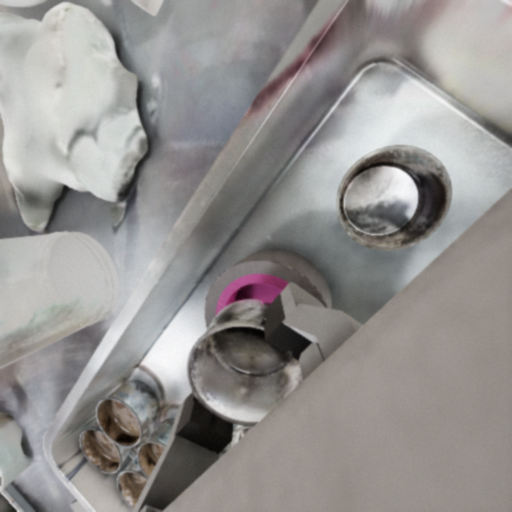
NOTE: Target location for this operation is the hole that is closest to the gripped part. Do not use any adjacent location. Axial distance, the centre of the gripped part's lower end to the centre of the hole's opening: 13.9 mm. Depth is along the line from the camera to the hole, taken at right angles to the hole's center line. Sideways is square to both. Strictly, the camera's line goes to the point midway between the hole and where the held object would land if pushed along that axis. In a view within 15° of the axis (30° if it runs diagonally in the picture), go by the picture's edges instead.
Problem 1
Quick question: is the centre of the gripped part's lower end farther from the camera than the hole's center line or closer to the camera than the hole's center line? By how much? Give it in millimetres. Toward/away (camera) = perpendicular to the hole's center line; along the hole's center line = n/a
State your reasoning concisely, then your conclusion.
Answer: Leading end at (253, 338), hole at (262, 323)
Gap along the axis ≈ 13.9 mm
Pushed straight in, it lands at (262, 323)
Its miss has a component of 0.2 px farther from the camera
Scale that way ≈ 1.77 px/mm
Offset = 0.2 / 1.77 = 0.1 mm
=> Farther, 0.1 mm
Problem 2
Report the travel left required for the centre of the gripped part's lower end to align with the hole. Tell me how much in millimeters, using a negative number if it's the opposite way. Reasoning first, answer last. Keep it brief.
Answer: Leading end at (253, 338), hole at (262, 323)
Gap along the axis ≈ 13.9 mm
Pushed straight in, it lands at (262, 323)
Its miss has a component of 0.4 px left
Scale that way ≈ 2.04 px/mm
Offset = 0.4 / 2.04 = 0.2 mm
=> -0.2
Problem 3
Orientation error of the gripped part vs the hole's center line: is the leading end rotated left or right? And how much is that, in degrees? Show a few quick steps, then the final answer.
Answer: Leading end at (253, 338)
20 mm back along its center line: (247, 370)
If it were straight, that would be at (237, 366)
The difference has a component of 10.8 px right
At about 2.81 px/mm, that's 10.8 / 2.81 = 3.8 mm
Its rear end leans asin(3.8 / 20) = 11° that way, so its leading end points left
=> Left, 11°
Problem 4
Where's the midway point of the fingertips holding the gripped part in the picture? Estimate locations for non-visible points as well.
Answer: (247, 352)
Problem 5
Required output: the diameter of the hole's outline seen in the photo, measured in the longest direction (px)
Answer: 86 px
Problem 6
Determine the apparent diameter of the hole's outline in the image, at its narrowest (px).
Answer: 74 px
